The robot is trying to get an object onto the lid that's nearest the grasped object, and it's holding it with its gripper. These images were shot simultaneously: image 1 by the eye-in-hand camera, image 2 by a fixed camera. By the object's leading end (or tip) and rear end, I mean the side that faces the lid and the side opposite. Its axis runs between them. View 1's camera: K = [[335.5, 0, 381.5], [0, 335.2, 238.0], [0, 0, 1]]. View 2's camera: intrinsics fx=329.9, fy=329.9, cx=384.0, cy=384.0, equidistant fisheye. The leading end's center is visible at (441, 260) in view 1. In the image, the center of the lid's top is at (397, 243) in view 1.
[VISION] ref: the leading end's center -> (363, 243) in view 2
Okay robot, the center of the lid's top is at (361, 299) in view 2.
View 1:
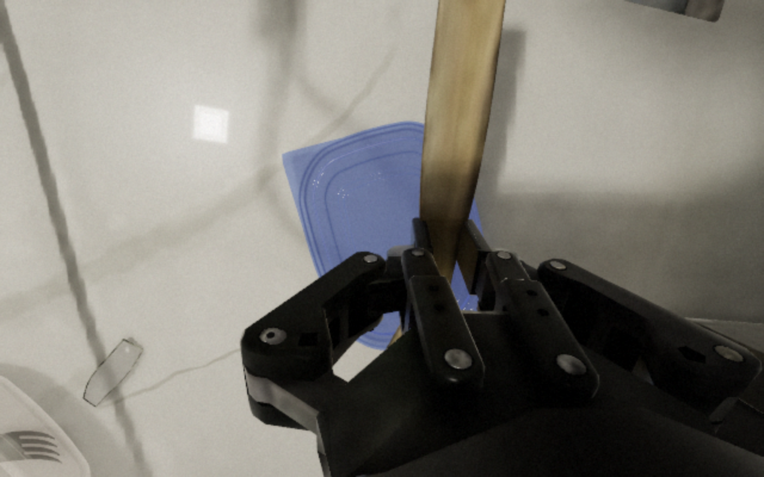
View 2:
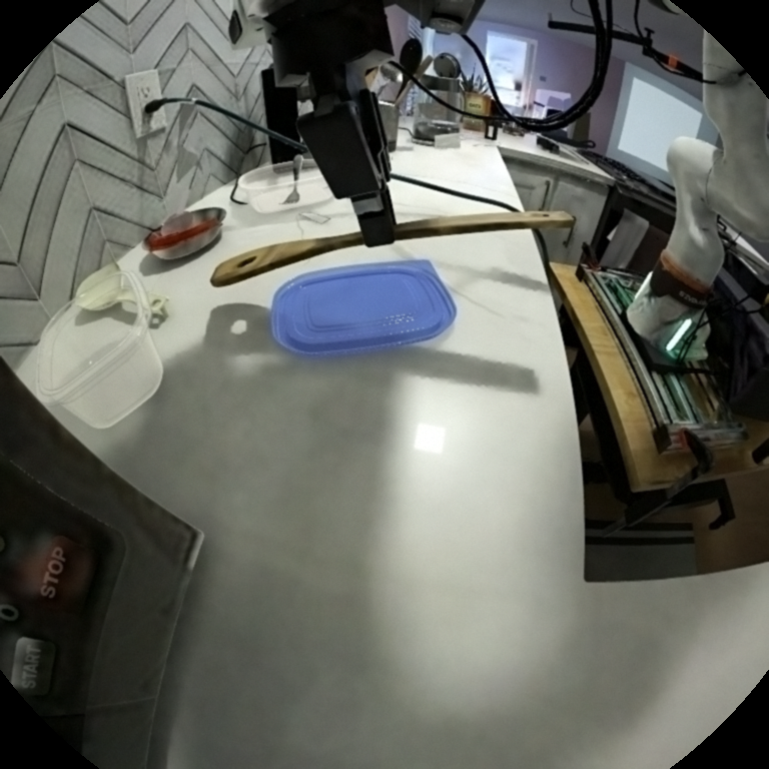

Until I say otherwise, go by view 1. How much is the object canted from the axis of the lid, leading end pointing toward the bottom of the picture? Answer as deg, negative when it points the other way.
-13

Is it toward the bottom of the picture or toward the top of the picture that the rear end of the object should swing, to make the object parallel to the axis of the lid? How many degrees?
Up, 13 deg

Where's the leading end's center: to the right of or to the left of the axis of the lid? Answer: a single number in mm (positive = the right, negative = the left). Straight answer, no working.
15.1

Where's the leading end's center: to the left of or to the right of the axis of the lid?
Right

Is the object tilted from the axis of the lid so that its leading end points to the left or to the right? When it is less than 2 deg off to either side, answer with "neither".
Right

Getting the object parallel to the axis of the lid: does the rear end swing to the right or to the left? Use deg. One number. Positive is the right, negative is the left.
6

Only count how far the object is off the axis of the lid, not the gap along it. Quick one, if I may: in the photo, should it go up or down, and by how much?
Down, 4.9 mm

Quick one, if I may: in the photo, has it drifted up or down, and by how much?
Up, 4.9 mm
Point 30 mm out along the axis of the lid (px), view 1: (404, 254)
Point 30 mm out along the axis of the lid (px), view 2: (360, 270)
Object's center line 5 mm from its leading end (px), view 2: (361, 237)
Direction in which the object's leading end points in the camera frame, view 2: [0.21, 0.70, 0.68]
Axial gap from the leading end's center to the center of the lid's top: 62.5 mm
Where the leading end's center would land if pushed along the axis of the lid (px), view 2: (365, 309)
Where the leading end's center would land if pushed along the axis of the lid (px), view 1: (419, 236)
